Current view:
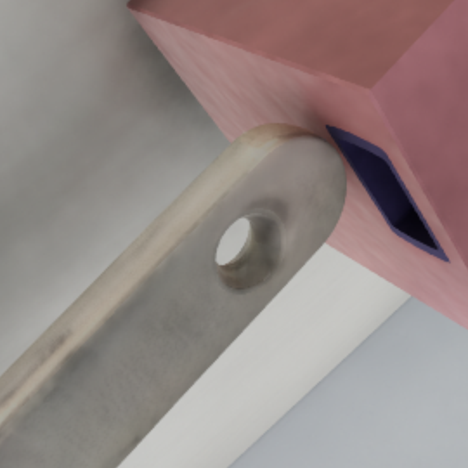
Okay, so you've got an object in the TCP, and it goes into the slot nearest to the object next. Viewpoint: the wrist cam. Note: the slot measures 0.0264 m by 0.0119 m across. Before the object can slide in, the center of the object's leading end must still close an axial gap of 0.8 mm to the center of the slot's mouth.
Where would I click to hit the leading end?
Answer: (325, 146)

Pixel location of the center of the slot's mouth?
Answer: (389, 196)

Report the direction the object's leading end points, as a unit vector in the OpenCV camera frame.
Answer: [0.68, -0.70, 0.19]

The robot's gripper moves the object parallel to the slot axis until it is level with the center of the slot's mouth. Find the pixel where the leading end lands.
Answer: (327, 143)

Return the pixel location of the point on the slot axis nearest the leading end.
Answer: (386, 199)

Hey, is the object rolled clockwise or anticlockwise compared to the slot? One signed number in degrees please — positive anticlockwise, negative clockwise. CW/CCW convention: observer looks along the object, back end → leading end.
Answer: 1

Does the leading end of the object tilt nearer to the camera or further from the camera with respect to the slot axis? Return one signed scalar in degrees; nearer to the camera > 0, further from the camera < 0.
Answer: -4

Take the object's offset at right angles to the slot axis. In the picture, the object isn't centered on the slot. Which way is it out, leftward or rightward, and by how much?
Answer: Leftward, 13.9 mm
